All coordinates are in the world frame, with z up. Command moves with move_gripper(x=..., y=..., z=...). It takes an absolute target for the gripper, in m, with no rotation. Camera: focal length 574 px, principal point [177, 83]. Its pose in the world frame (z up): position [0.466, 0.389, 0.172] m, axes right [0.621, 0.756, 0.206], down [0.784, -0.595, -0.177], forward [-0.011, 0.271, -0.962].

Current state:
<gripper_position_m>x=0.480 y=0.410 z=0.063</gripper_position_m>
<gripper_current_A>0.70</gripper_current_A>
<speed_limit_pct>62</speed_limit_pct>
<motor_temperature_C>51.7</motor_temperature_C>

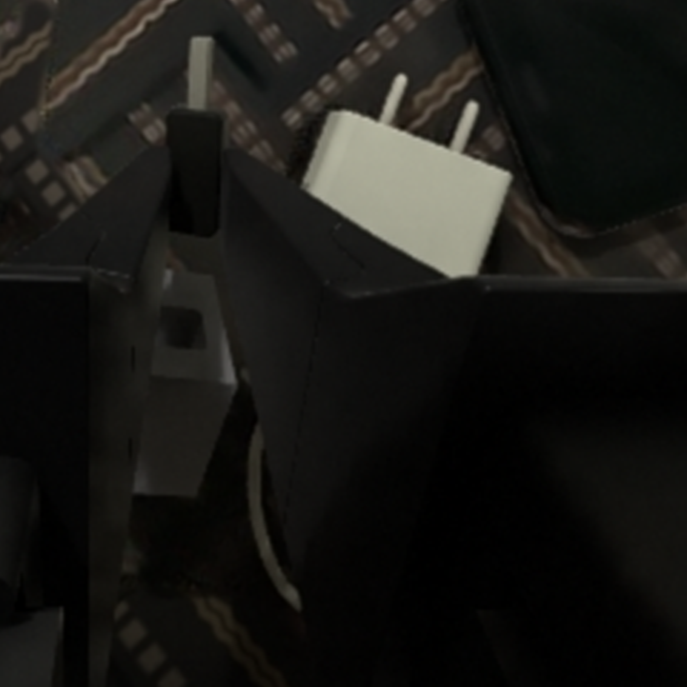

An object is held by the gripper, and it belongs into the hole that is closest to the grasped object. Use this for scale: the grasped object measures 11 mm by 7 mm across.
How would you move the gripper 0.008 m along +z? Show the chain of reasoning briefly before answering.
Now at x=0.480 y=0.410 z=0.063
Move by x=0.000 y=0.000 z=0.008
x: 0.480 + 0.000 = 0.480
y: 0.410 + 0.000 = 0.410
z: 0.063 + 0.008 = 0.071
Answer: move_gripper(x=0.480, y=0.410, z=0.071)
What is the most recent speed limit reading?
62%
